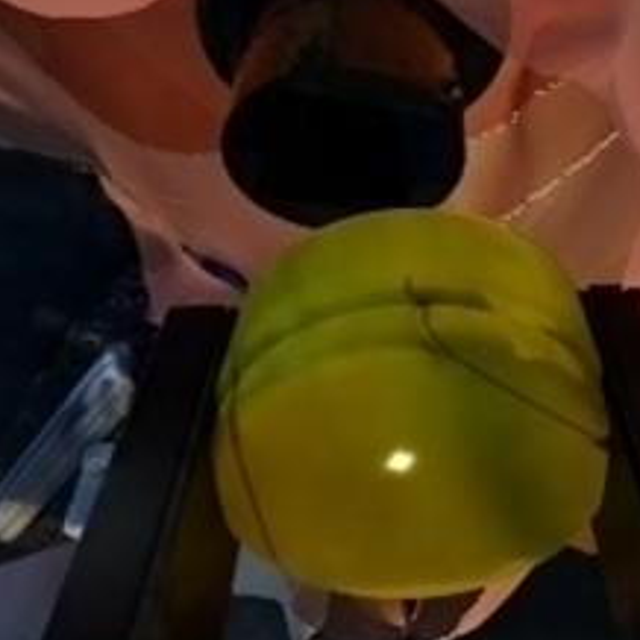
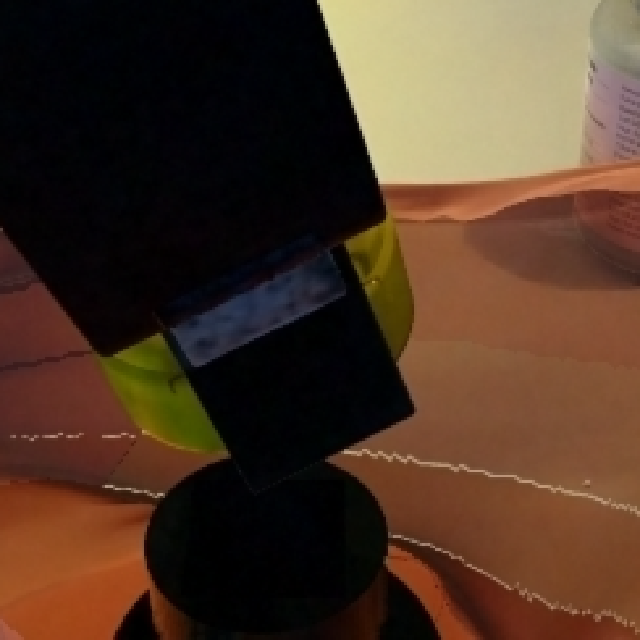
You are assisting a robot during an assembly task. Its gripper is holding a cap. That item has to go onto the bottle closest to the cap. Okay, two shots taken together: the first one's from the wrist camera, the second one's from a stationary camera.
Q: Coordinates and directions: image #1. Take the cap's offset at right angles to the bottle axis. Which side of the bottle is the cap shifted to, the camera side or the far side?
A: The far side, 2.6 mm.
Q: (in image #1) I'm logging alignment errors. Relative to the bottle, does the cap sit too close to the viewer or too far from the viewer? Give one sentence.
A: It sits too far from the viewer.
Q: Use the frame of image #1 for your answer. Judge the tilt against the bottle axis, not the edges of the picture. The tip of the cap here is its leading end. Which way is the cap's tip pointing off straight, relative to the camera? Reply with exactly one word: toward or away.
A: away
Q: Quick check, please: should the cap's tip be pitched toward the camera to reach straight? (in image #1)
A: Yes
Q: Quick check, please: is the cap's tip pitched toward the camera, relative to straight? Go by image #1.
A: No
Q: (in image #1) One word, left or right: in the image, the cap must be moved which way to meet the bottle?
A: left
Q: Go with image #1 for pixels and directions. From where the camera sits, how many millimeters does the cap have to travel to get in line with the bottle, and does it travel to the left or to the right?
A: 9.3 mm, to the left
